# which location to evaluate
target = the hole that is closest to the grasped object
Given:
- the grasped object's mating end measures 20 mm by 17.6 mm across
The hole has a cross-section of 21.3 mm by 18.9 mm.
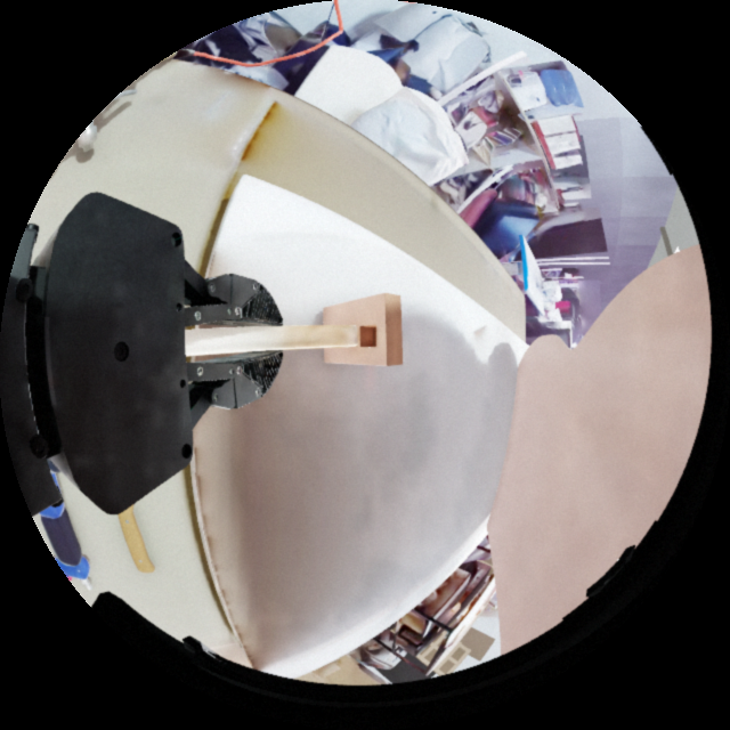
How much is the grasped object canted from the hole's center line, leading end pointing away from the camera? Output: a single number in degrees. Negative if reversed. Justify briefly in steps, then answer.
If it were straight, the grasped object would be seen about 50° from end-on
It's seen about 62° from end-on
Its back end leans 62 - 50 = 12° away from the camera, so its leading end points toward the camera
Answer: -12
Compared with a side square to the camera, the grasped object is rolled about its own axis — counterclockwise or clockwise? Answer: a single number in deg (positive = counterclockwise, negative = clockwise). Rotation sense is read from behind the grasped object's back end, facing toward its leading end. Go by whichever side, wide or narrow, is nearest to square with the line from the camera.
7
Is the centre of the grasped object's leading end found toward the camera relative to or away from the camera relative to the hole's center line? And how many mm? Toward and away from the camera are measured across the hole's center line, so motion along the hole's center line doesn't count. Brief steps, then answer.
Leading end at x=352, y=336, hole at x=367, y=336
Gap along the axis ≈ 4.8 mm
Pushed straight in, it lands at x=356, y=336
Its miss has a component of 11.1 px away from the camera
Scale that way ≈ 0.75 px/mm
Offset = 11.1 / 0.75 = 14.8 mm
Answer: Away, 14.8 mm
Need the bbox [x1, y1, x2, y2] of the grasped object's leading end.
[347, 325, 358, 347]
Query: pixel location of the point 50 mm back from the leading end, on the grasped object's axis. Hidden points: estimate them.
x=298, y=337
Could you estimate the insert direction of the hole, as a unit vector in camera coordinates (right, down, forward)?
[0.74, -0.07, 0.67]
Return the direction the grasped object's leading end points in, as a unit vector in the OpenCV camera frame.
[0.86, -0.06, 0.51]
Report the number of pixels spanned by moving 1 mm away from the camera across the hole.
0.8
